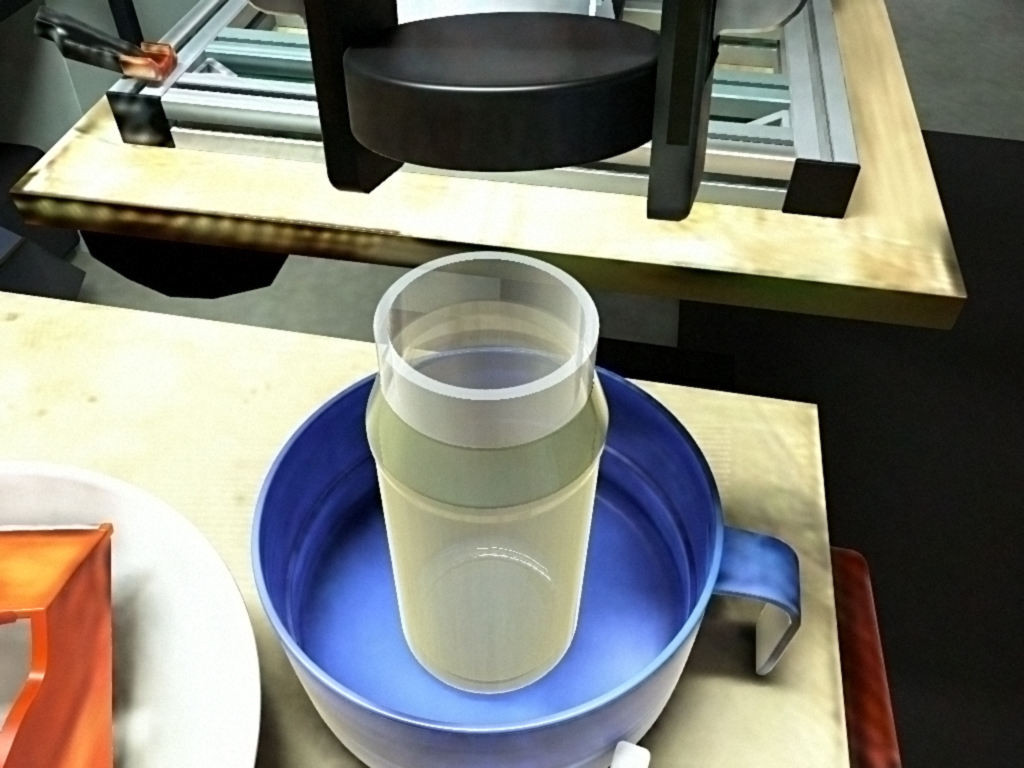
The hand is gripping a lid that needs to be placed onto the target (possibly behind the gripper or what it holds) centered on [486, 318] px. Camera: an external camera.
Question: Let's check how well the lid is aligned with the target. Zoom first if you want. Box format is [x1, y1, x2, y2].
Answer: [190, 0, 820, 630]
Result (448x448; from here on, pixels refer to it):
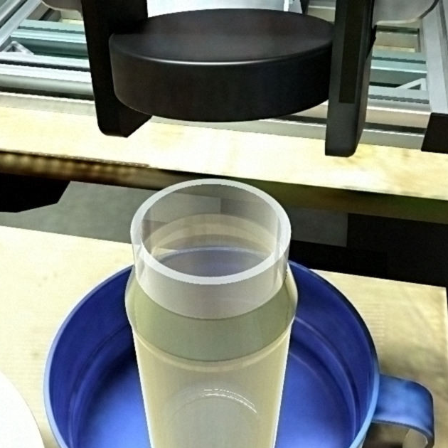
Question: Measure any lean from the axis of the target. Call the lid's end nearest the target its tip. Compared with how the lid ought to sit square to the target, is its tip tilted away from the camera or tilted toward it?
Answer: Toward it
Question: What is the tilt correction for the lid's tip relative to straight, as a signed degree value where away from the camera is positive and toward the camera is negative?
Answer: +11°
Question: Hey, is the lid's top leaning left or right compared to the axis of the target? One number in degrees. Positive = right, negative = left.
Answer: -2
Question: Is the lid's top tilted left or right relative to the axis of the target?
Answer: Left
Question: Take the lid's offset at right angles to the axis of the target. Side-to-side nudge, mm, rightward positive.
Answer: -4 mm
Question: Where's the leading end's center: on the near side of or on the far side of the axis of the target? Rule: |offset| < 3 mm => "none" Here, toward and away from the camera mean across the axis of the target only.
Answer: Far side
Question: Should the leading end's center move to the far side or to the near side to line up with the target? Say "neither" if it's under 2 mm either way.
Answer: Near side
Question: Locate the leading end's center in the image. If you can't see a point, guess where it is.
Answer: (226, 83)
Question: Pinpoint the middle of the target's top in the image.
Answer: (210, 226)
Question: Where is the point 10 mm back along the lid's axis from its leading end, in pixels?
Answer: (225, 37)
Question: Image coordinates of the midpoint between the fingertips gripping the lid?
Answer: (230, 143)
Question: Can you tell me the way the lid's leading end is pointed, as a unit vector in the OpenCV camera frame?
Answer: [0.02, 0.83, 0.56]
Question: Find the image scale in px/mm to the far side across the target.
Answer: 2.6
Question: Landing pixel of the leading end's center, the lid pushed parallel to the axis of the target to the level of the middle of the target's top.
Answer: (224, 199)
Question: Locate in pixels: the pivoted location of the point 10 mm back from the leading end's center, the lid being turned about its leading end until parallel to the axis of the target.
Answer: (226, 40)
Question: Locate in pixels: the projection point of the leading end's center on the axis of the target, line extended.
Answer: (209, 108)
